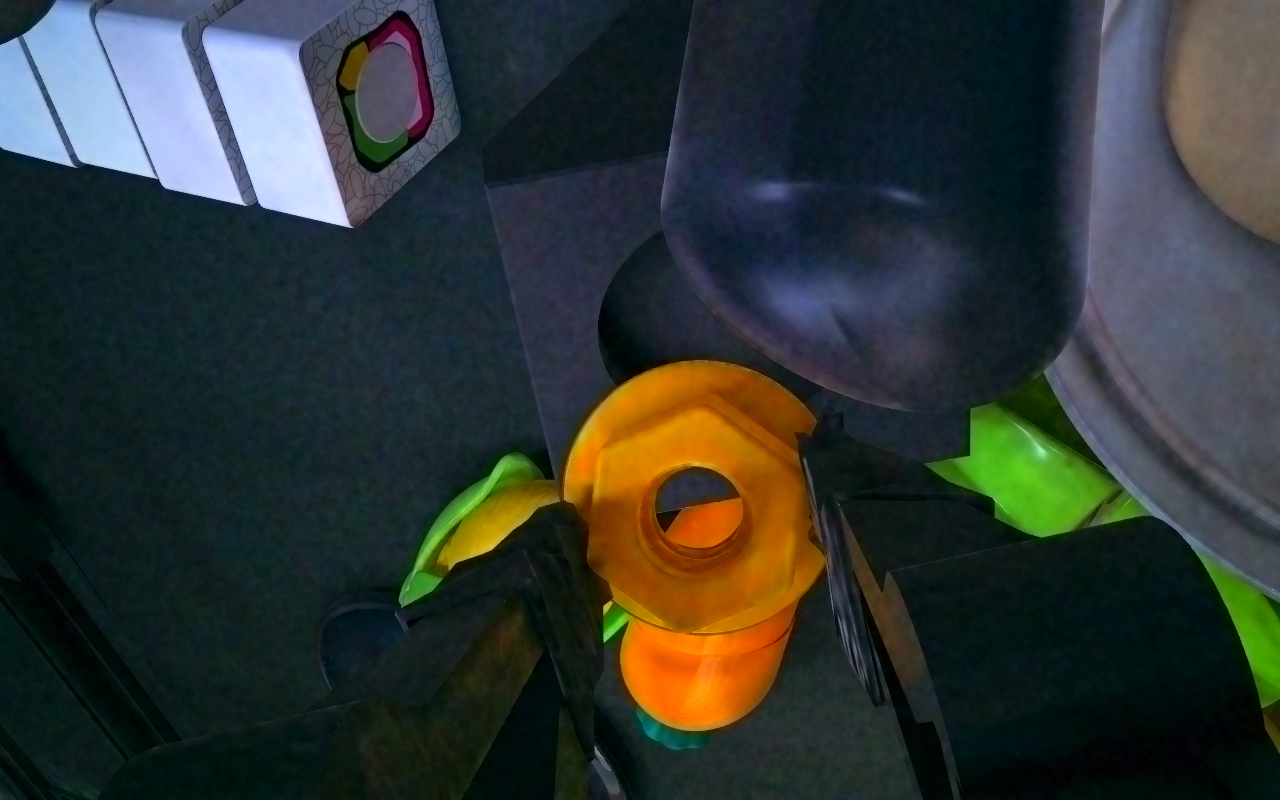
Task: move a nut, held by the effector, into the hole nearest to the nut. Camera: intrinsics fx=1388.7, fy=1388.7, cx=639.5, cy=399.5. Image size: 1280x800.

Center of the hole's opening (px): [730, 324]
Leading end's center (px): [701, 498]
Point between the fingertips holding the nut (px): [700, 507]
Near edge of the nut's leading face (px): [673, 362]
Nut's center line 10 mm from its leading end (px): [695, 516]
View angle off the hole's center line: 35°
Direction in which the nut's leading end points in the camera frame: [0.11, -0.14, 0.98]

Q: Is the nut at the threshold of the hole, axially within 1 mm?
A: No
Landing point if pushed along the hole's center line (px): [672, 370]
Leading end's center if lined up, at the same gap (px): [767, 449]

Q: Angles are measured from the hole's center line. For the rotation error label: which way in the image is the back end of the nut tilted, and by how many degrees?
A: Left, 5°

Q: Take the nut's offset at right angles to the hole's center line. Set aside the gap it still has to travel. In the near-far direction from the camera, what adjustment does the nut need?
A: Move it nearer the camera.

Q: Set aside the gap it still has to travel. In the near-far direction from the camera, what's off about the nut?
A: It's too far from the camera.

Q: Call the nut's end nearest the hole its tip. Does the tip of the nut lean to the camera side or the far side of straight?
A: It leans to the far side, by 31°.

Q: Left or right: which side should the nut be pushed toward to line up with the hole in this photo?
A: right

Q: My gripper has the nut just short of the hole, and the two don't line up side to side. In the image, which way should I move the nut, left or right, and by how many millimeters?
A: Right, 9.3 mm
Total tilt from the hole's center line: 31°
